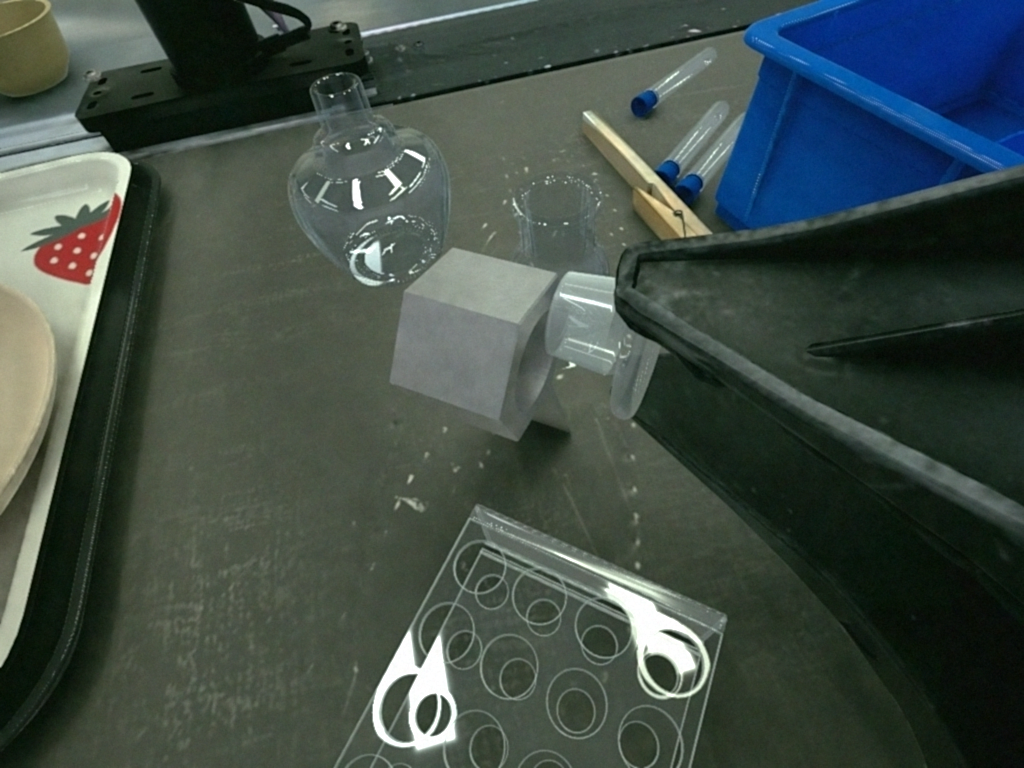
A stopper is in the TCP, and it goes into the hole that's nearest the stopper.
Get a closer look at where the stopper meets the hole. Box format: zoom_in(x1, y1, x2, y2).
zoom_in(380, 100, 750, 470)
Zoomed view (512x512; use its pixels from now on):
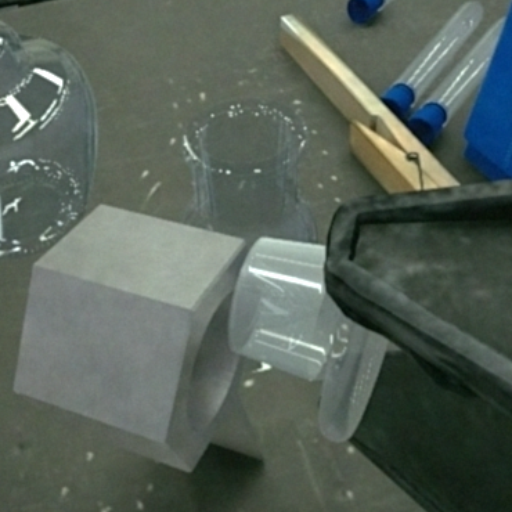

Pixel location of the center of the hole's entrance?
(218, 362)

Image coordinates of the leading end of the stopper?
(250, 295)

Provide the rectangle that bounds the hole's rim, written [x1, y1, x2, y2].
[186, 290, 245, 432]

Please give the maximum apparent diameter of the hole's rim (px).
148

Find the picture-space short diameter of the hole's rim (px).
42

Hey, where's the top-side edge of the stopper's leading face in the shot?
(266, 237)

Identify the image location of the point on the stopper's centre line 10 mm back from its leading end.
(306, 310)

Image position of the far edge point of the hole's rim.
(237, 364)

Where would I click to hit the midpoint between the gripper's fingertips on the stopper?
(330, 379)

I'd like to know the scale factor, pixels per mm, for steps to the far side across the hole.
1.5

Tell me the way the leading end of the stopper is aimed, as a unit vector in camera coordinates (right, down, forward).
[-0.91, -0.28, 0.32]

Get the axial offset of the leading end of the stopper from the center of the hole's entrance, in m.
0.0053

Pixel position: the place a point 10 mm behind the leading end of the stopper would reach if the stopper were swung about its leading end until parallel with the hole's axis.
(306, 311)

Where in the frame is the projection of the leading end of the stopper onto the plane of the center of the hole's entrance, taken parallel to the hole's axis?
(221, 287)

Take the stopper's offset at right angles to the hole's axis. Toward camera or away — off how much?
10.6 mm toward the camera.

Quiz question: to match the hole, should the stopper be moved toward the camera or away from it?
Away from it
